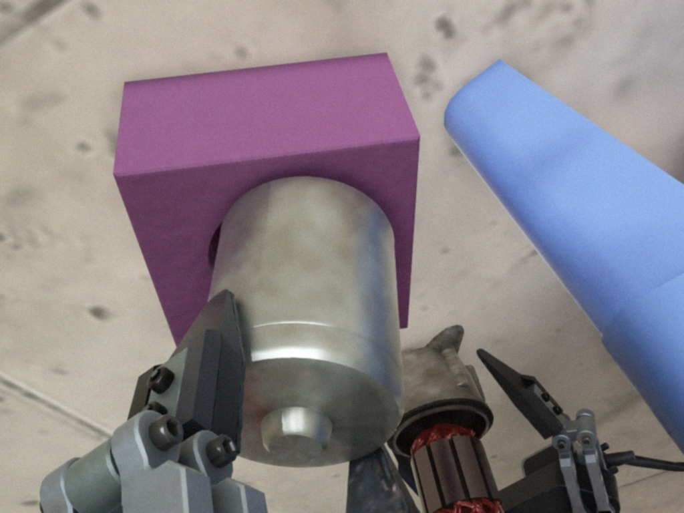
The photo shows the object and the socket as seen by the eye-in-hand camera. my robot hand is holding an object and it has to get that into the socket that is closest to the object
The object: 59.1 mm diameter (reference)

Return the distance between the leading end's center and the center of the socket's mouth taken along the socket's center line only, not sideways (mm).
5 mm
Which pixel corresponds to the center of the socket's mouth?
(296, 255)
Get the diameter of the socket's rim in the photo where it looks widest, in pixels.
175 px
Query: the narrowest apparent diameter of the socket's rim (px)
121 px
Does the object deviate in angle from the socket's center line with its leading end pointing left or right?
Right
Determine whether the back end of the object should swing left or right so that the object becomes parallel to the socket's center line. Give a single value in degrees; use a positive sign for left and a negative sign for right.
-9
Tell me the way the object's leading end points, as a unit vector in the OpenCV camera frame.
[0.00, -0.71, 0.71]
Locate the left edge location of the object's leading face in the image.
(221, 248)
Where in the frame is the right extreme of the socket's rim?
(382, 241)
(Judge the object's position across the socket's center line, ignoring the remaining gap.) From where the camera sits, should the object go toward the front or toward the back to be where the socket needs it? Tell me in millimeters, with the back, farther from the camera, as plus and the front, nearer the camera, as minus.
+10 mm
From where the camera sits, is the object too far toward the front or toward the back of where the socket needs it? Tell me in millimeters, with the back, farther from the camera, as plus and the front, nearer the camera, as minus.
-10 mm
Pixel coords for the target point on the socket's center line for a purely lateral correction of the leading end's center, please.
(298, 265)
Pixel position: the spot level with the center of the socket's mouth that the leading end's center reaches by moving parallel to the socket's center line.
(305, 233)
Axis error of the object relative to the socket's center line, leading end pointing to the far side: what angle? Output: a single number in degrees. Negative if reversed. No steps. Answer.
2
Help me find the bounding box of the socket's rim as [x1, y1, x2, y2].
[207, 187, 382, 311]
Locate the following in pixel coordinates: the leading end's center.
(307, 244)
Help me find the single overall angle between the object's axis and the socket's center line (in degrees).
9°
